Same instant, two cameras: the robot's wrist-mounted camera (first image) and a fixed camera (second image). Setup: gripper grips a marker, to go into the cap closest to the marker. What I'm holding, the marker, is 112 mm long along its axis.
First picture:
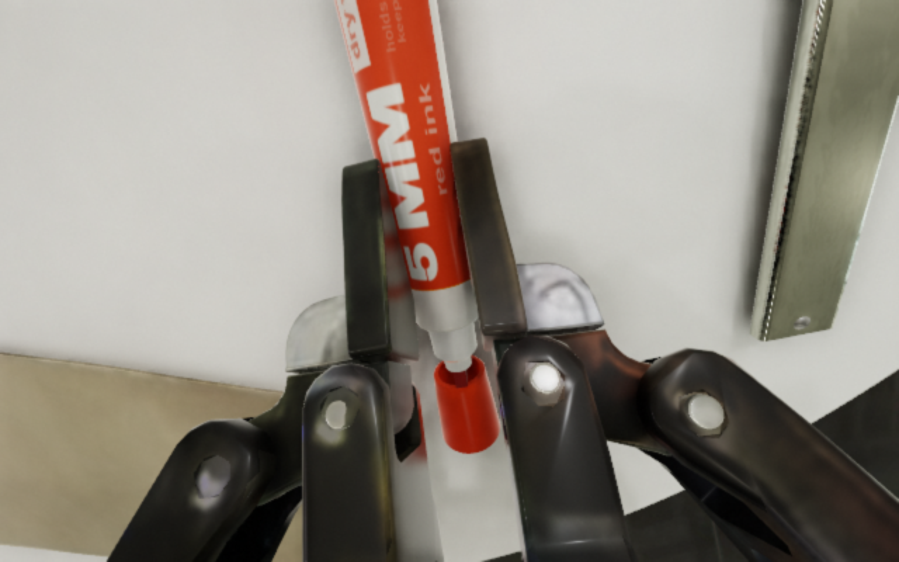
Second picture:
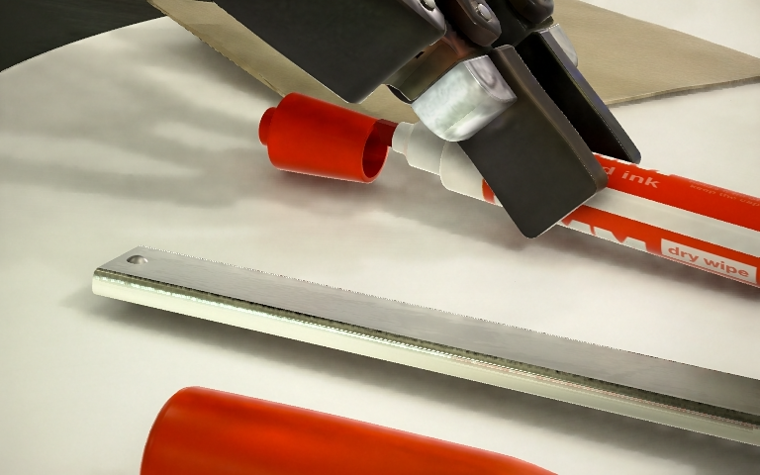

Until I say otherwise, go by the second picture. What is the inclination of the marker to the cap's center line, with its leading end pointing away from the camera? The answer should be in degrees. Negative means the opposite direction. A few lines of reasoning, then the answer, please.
If it were straight, the marker would be seen about 65° from end-on
It's seen about 66° from end-on
Its tail end leans 66 - 65 = 1° away from the camera, so its leading end points towards the camera
Final answer: -1
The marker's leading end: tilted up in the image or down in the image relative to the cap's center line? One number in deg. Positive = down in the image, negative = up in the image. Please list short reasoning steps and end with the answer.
Leading end at (377, 126)
50 mm back along its center line: (579, 185)
If it were straight, that would be at (581, 173)
The difference has a component of 12.1 px down in the image
At about 4.63 px/mm, that's 12.1 / 4.63 = 2.6 mm
Its tail end leans asin(2.6 / 50) = 3° that way, so its leading end points up in the image
Final answer: -3
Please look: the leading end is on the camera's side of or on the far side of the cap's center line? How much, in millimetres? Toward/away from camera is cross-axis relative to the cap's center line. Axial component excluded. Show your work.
The second picture: leading end at (377, 126), cap at (375, 151)
The first picture: leading end at (462, 383), cap at (458, 369)
Let g be the gap along the axis, d the offset away from the second picture's camera, and s the offset downward in the second picture
s ≈ -5.8 mm
In the second picture it looks -0.8 mm out along the axis: 0.91 g + 0.42 d = -0.8
In the first picture it looks 0.1 mm across the axis (right is positive): -0.91 d + 0.41 s = 0.1
Solving: g = 0.4 mm, d = -2.7 mm
Final answer: camera's side, 2.7 mm
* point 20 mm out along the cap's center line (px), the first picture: (446, 309)
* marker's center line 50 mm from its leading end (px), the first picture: (424, 193)
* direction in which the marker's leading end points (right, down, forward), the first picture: [0.18, 0.92, 0.36]
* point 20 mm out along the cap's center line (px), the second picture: (454, 170)
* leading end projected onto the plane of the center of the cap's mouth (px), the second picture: (375, 125)
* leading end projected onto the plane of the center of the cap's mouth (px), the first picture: (462, 384)
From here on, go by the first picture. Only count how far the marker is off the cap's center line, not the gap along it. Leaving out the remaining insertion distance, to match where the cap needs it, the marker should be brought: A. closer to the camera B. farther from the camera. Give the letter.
B
